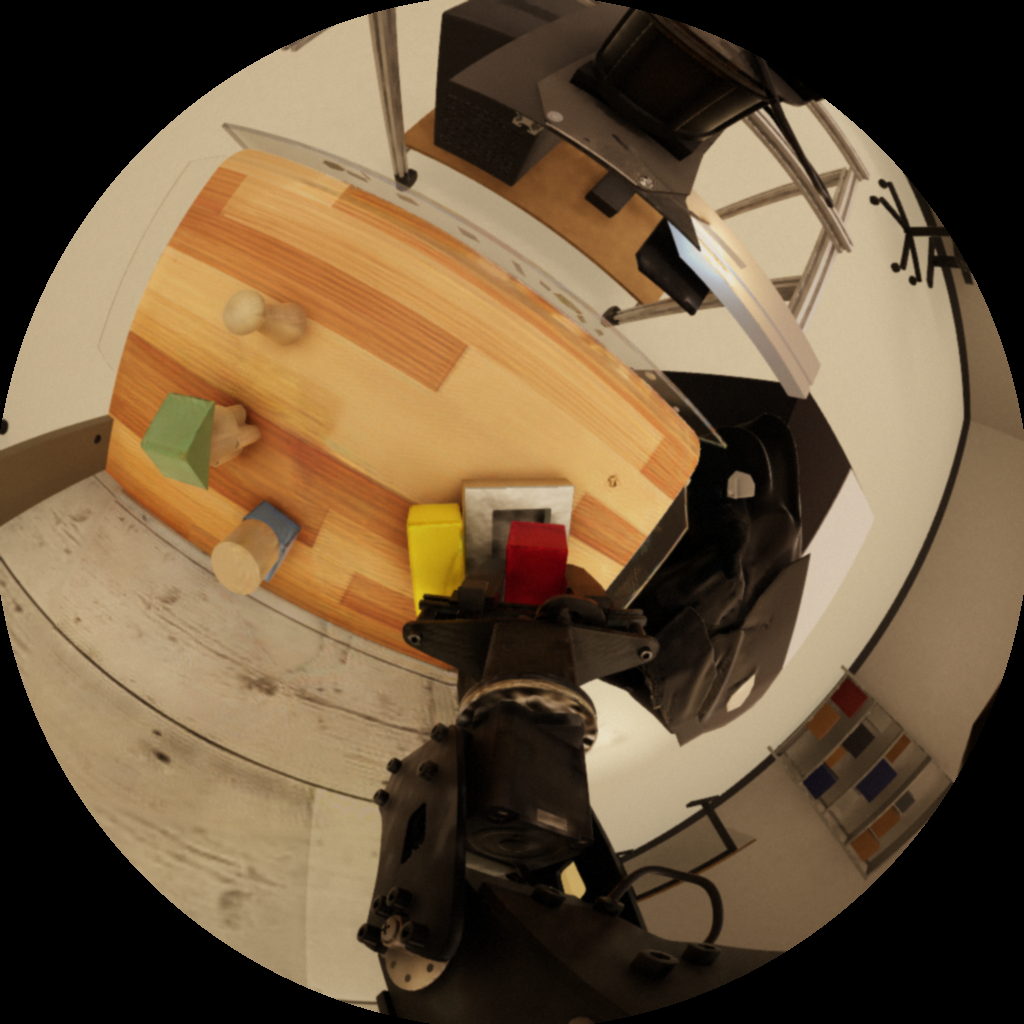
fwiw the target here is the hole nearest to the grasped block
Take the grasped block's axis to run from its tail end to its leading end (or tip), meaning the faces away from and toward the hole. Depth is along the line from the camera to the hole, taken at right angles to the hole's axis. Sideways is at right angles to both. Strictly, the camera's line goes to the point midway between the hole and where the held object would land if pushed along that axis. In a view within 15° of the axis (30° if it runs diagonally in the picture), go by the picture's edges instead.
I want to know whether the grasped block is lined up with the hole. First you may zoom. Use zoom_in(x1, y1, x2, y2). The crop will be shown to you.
zoom_in(450, 450, 620, 620)
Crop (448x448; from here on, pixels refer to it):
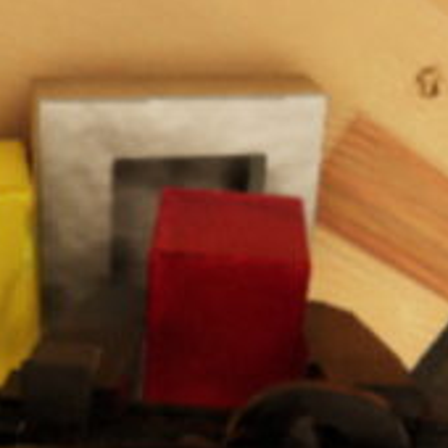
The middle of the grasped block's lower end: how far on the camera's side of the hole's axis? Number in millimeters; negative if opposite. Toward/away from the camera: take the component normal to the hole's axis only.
-4.1
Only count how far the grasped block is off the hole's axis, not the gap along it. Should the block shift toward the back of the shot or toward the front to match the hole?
Toward the front
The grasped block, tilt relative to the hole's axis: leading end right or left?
Right
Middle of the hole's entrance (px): [183, 292]
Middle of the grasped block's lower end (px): [221, 318]
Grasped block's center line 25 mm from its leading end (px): [217, 384]
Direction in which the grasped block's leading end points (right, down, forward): [0.08, -0.37, 0.93]
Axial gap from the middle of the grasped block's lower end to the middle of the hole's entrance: 9.5 mm
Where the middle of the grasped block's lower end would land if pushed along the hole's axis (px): [210, 296]
